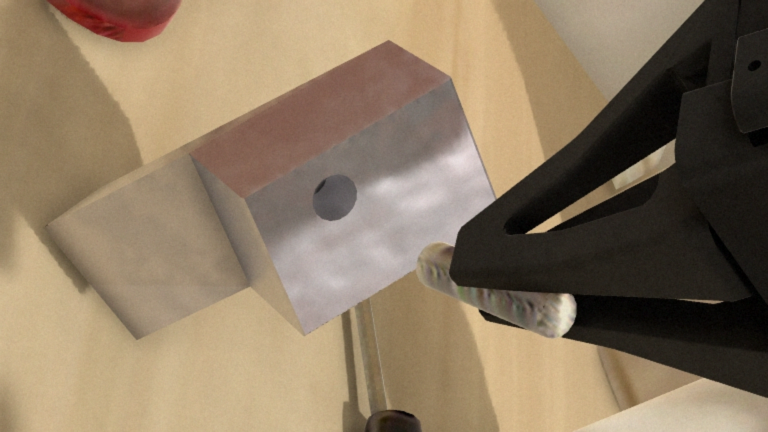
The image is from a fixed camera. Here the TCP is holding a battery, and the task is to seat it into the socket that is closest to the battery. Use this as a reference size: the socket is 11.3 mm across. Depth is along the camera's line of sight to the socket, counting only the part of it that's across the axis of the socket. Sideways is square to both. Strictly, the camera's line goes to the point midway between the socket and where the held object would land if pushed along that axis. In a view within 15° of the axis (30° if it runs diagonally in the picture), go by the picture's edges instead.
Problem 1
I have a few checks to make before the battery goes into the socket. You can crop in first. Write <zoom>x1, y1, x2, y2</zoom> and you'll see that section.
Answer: <zoom>260, 110, 560, 410</zoom>
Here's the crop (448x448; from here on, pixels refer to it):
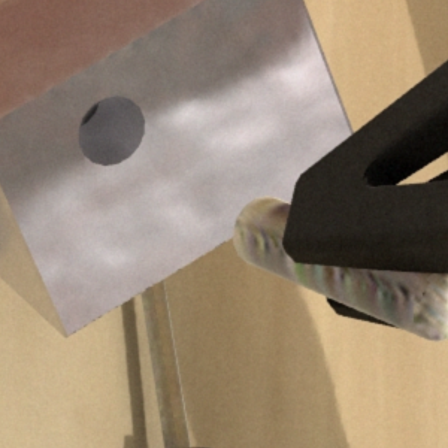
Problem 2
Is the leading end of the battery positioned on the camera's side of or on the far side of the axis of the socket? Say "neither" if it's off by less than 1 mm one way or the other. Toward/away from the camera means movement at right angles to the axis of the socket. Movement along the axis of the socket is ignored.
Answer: Far side
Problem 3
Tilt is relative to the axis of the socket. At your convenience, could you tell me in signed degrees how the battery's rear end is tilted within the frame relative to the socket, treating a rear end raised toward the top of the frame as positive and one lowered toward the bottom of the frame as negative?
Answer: +9°
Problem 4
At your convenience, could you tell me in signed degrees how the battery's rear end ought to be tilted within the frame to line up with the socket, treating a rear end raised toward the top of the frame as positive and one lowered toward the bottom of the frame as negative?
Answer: -9°
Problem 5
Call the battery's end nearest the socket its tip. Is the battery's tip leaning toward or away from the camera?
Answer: It's leaning toward the camera.
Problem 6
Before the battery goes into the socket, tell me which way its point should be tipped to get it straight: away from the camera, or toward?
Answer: Away
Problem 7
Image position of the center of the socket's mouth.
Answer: (111, 131)
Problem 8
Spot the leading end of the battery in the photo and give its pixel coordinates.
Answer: (255, 227)
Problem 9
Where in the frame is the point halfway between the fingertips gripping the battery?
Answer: (314, 246)
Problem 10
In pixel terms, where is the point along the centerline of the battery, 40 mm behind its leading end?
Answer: (427, 298)
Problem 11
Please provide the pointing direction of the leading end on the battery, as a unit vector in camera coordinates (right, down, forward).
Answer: [-0.56, -0.22, 0.80]
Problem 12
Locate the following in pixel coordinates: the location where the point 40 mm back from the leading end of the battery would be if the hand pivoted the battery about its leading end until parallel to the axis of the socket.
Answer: (391, 331)
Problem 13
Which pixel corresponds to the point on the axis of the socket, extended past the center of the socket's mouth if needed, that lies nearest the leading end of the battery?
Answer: (232, 224)
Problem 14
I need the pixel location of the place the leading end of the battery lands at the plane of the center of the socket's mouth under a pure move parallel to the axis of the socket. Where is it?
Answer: (134, 134)
